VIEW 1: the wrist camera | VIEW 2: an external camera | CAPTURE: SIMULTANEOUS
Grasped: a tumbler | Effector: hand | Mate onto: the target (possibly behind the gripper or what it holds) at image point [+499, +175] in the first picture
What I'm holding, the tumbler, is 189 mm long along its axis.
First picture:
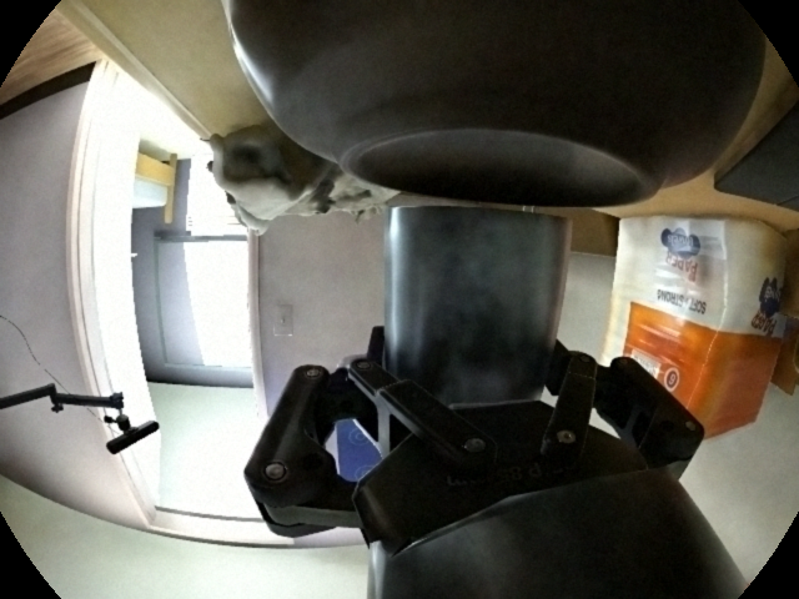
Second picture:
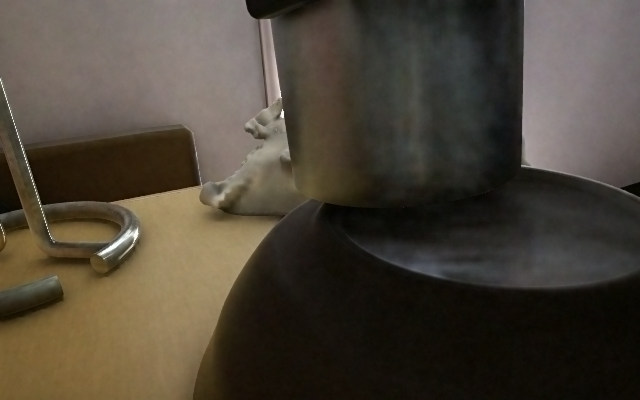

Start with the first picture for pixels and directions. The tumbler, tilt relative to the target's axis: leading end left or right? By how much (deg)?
left, 1 deg

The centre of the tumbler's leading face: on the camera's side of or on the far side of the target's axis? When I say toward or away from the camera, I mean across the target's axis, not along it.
far side

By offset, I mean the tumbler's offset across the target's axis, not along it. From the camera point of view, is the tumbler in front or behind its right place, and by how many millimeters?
Behind, 30.9 mm

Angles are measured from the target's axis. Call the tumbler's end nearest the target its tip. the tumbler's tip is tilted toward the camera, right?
yes

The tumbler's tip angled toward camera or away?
toward
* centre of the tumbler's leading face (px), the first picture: (478, 211)
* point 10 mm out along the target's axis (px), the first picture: (498, 204)
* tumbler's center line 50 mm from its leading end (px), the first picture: (471, 322)
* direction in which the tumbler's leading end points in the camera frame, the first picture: [0.02, -0.97, -0.26]
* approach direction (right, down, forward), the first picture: [0.06, -0.98, -0.19]
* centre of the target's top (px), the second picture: (479, 213)
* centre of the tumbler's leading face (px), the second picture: (401, 168)
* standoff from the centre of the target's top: 9.5 mm
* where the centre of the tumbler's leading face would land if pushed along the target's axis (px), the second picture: (401, 192)
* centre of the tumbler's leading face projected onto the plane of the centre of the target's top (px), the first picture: (479, 189)
